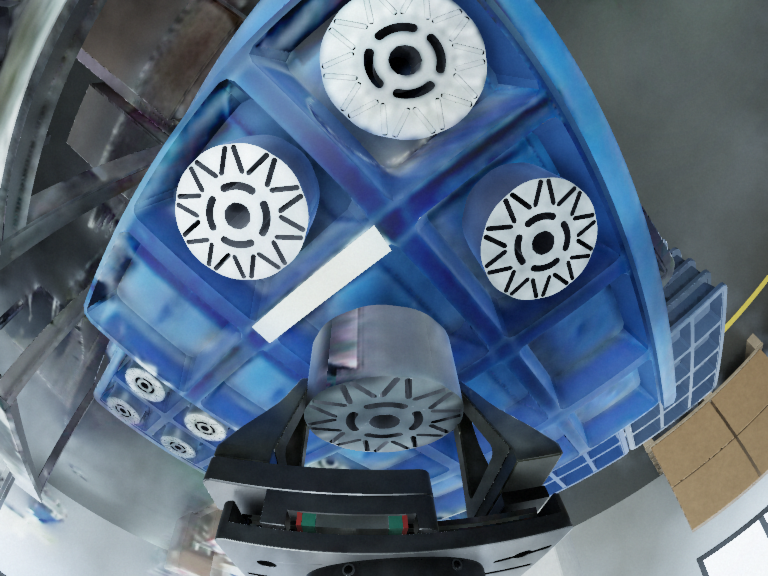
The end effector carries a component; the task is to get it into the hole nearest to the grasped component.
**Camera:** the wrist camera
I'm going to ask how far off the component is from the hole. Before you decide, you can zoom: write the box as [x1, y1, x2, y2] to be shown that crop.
[190, 110, 580, 500]
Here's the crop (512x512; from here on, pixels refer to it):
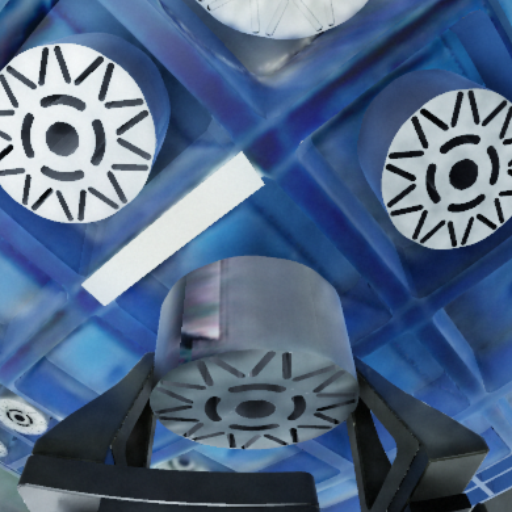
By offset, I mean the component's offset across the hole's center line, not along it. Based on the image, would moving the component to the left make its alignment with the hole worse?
Yes
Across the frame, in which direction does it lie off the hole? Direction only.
left
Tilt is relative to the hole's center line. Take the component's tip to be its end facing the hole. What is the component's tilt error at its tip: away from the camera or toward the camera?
The tip is off by 8° toward the camera.
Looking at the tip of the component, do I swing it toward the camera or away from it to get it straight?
Away
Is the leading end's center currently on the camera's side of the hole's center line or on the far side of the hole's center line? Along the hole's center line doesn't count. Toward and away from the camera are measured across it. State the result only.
camera's side
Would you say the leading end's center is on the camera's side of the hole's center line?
yes
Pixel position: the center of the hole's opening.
(259, 311)
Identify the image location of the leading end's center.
(251, 322)
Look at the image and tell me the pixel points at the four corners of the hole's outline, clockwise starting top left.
(111, 300), (268, 172), (397, 316), (253, 402)
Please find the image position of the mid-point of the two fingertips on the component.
(252, 366)
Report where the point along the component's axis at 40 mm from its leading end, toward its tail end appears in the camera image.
(255, 408)
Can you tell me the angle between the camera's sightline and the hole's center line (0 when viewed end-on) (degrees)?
41°
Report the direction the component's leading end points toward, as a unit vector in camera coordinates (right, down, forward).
[-0.04, -0.63, 0.77]
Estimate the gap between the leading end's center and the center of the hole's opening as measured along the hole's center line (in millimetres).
29.5 mm
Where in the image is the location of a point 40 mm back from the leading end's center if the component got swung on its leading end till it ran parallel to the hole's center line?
(255, 399)
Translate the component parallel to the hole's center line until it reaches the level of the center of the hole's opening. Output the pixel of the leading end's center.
(249, 279)
